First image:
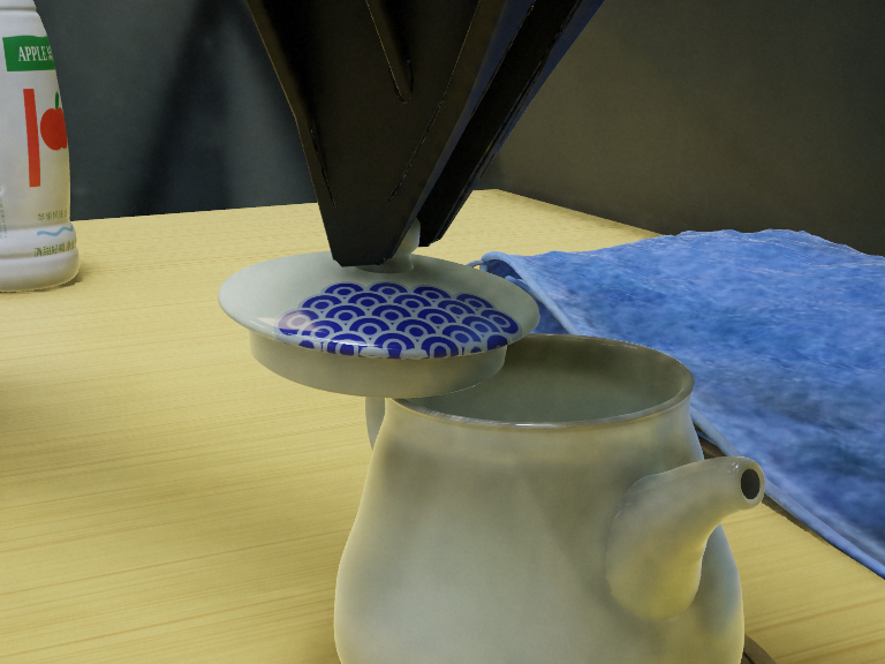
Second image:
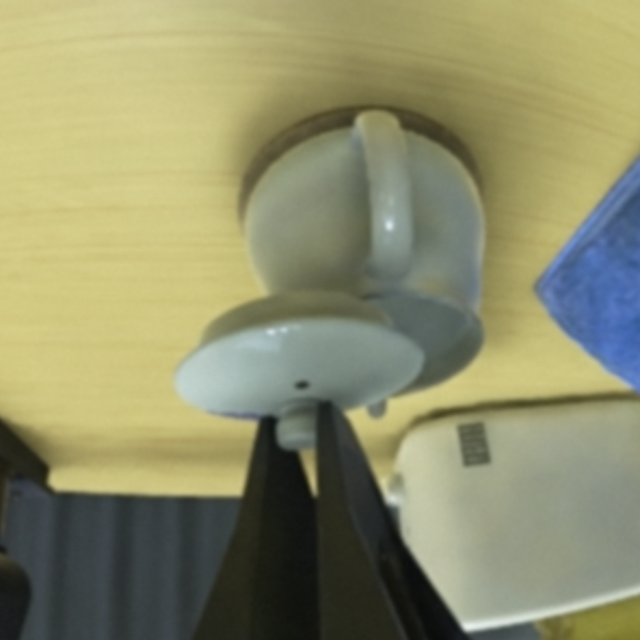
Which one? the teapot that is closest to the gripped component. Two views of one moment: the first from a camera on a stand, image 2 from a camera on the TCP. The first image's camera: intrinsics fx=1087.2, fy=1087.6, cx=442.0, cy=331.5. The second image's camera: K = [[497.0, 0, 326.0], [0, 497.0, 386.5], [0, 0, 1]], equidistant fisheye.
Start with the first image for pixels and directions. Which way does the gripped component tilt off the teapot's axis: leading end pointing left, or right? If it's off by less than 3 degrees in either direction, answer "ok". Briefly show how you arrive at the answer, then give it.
Leading end at (377, 351)
10 mm back along its center line: (380, 304)
If it were straight, that would be at (375, 302)
The difference has a component of 5.0 px right
At about 5.01 px/mm, that's 5.0 / 5.01 = 1.0 mm
Its back end leans asin(1.0 / 10) = 6° that way, so its leading end points left
Final answer: left
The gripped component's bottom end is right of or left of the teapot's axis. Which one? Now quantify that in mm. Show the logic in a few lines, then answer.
Leading end at (377, 351), teapot at (535, 372)
Gap along the axis ≈ 4.5 mm
Pushed straight in, it lands at (378, 372)
Its miss has a component of 157.2 px left
Scale that way ≈ 4.95 px/mm
Offset = 157.2 / 4.95 = 31.8 mm
Final answer: 31.8 mm left
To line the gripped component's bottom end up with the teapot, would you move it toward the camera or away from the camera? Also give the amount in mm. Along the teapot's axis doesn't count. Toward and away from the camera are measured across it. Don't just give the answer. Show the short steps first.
The first image: leading end at (377, 351), teapot at (535, 372)
The second image: leading end at (295, 340), teapot at (384, 356)
Let g be the gap along the axis, d the offset away from the first image's camera, and s the offset to the right in the first image
s ≈ -31.7 mm
In the first image it looks 4.3 mm out along the axis: 0.96 g + 0.29 d + 0.02 s = 4.3
In the second image it looks -22.3 mm across the axis (right is positive): 0.66 d + 0.75 s = -22.3
Solving: g = 4.5 mm, d = 2.2 mm
Final answer: 2.2 mm toward
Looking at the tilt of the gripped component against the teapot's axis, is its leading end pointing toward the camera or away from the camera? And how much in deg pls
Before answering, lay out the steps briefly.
If it were straight, the gripped component would be seen about 74° from end-on
It's seen about 70° from end-on
Its back end leans 74 - 70 = 4° toward the camera, so its leading end points away from the camera
Final answer: 4 degrees away
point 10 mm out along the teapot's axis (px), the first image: (535, 324)
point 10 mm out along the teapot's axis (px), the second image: (388, 385)
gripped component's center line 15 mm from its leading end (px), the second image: (301, 394)
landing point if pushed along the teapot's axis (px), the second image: (295, 326)
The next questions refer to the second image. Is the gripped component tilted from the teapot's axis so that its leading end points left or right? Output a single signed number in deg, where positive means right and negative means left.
-2
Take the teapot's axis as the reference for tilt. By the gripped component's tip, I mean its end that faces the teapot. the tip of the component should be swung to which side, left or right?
right
